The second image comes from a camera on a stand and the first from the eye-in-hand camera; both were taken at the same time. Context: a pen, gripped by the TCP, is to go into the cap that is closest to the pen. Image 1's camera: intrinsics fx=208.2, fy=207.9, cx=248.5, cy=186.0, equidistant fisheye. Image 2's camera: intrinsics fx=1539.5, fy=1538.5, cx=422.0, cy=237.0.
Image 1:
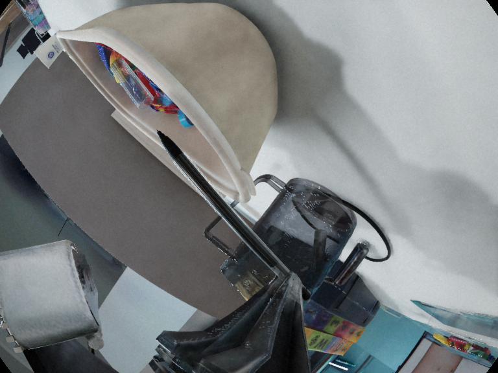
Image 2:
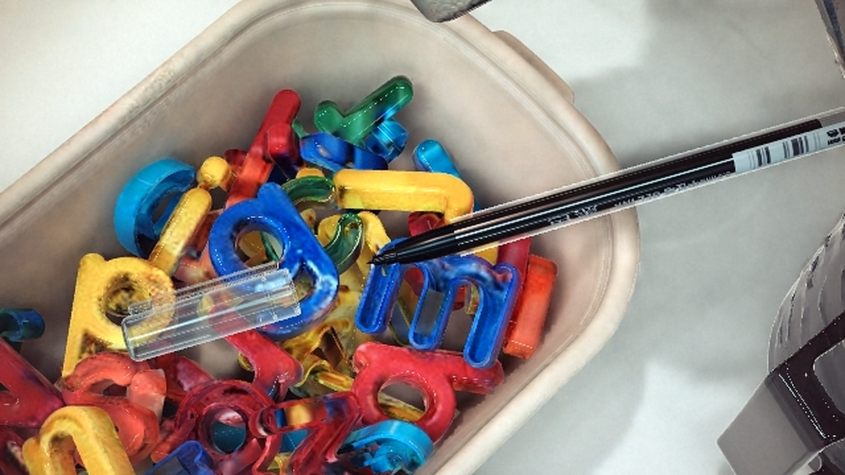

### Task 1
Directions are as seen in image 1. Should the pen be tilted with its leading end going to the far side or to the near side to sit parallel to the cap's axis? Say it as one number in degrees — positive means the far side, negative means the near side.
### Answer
0
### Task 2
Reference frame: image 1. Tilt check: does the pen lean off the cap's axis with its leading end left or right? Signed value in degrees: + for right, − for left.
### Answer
-1
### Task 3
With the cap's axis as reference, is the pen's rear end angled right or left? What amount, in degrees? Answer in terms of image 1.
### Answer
1° right
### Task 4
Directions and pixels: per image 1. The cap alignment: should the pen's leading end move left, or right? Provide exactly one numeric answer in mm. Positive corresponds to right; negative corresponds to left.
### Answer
4.4
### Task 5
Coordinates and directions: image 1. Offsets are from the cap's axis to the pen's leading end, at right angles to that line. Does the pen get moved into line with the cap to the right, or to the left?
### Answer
right
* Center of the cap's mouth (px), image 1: (146, 102)
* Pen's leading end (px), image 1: (156, 129)
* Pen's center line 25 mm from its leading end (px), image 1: (185, 164)
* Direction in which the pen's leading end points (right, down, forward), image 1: [-0.63, -0.75, -0.17]
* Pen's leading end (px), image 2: (365, 264)
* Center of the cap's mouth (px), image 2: (293, 291)
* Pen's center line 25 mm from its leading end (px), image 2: (479, 231)
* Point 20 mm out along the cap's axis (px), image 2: (384, 264)
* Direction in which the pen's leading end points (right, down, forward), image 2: [-0.96, 0.28, -0.03]
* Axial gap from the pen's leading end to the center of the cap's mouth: 16.2 mm
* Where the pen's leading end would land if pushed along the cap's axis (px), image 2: (290, 286)
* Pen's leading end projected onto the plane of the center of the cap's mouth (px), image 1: (140, 108)
